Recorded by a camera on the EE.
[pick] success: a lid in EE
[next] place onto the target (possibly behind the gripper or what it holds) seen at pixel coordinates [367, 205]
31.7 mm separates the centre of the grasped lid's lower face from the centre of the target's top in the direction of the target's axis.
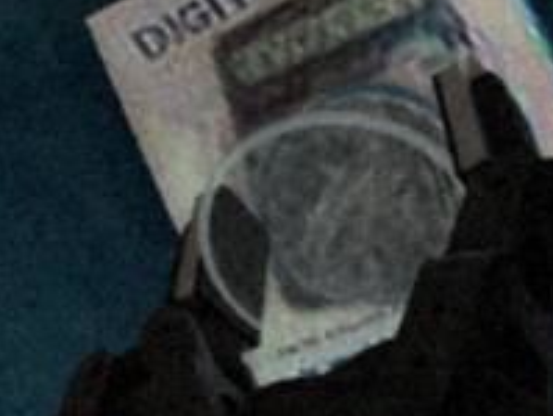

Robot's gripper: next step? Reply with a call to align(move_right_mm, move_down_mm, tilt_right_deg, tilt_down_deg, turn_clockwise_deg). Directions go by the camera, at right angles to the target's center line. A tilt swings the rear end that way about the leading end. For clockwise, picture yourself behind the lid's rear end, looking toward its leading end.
align(3.9, 1.0, 3, -17, 0)
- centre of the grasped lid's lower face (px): [343, 229]
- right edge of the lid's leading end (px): [486, 233]
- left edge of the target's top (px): [250, 203]
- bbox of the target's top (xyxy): [251, 89, 484, 315]
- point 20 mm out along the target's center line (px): [364, 222]
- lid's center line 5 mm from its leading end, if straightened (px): [342, 235]
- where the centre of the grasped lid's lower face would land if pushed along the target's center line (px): [351, 201]
